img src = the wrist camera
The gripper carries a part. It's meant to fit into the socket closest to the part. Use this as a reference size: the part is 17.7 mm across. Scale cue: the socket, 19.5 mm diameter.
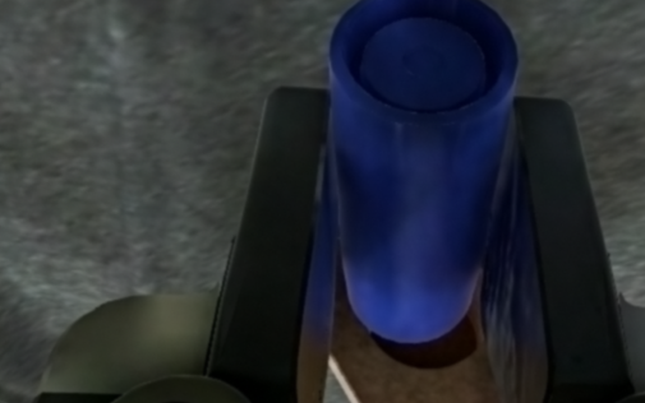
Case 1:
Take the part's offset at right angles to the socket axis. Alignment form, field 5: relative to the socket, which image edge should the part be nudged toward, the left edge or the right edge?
Right edge
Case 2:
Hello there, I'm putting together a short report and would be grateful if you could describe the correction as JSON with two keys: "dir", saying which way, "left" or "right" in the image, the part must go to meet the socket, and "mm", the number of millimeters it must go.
{"dir": "right", "mm": 3}
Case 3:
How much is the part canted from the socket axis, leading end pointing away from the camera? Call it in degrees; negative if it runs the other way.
-10.0
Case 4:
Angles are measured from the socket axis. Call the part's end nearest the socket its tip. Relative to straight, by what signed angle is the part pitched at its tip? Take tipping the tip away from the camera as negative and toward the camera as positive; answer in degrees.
+10.0°
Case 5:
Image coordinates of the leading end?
(410,287)
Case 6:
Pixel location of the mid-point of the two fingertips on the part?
(413,166)
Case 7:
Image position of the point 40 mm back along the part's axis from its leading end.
(422,95)
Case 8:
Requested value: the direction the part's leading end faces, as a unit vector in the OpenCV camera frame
[-0.08, 0.47, 0.88]
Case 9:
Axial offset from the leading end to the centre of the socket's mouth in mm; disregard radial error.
8 mm
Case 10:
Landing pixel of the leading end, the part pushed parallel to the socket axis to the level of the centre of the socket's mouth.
(409,303)
